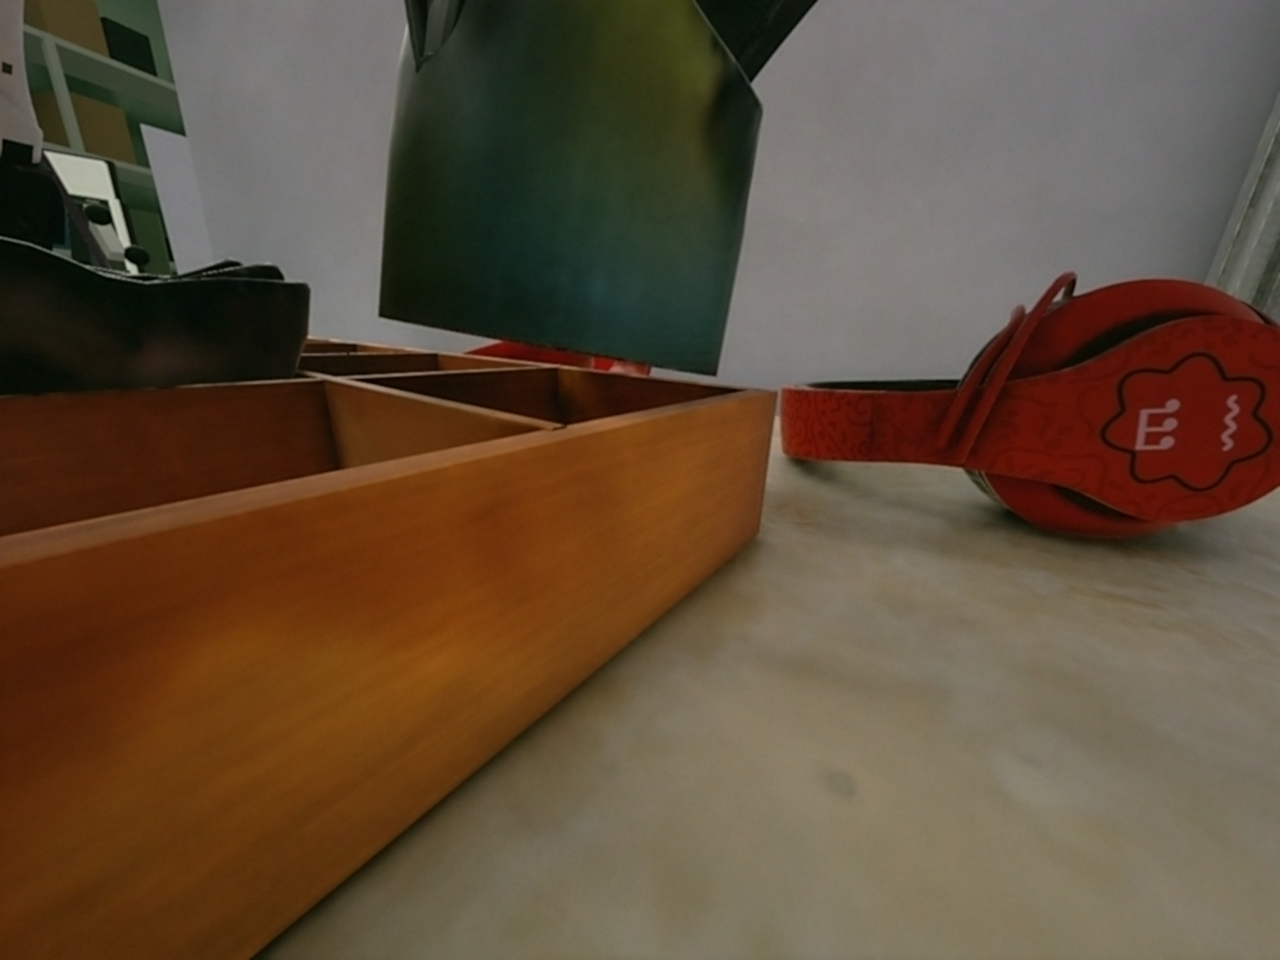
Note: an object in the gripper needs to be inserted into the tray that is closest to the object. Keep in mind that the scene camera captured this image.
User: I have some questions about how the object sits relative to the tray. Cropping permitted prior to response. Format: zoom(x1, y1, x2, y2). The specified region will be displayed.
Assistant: zoom(220, 0, 860, 640)
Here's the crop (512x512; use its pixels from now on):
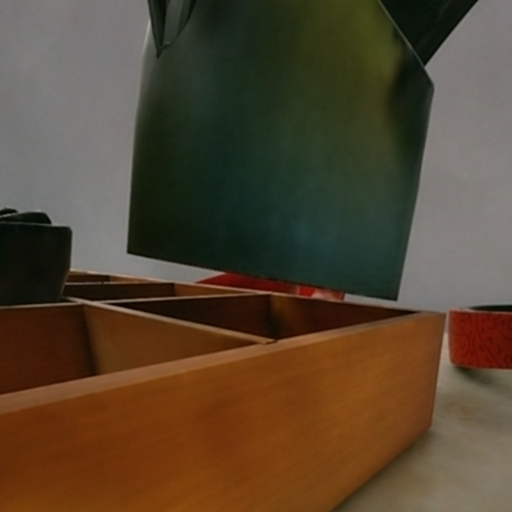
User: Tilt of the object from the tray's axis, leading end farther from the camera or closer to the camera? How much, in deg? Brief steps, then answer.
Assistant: If it were straight, the object would be seen about 87° from end-on
It's seen about 91° from end-on
Its top leans 91 - 87 = 4° farther from the camera, so its leading end points closer to the camera
Final answer: Closer, 4°
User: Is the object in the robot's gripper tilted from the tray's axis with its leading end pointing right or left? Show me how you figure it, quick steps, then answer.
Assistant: Leading end at [271, 282]
50 mm back along its center line: [291, 124]
If it were straight, that would be at [269, 114]
The difference has a component of 22.3 px right
At about 3.22 px/mm, that's 22.3 / 3.22 = 6.9 mm
Its top leans asin(6.9 / 50) = 8° that way, so its leading end points left
Final answer: Left
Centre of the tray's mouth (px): [270, 308]
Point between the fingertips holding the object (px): [298, 114]
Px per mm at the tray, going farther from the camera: 0.3
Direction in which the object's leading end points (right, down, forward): [-0.17, 0.96, 0.21]
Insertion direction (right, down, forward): [-0.05, 0.95, 0.31]
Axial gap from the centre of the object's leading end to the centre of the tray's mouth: 9.0 mm
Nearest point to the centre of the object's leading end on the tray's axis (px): [270, 282]
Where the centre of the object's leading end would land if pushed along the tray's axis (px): [271, 307]
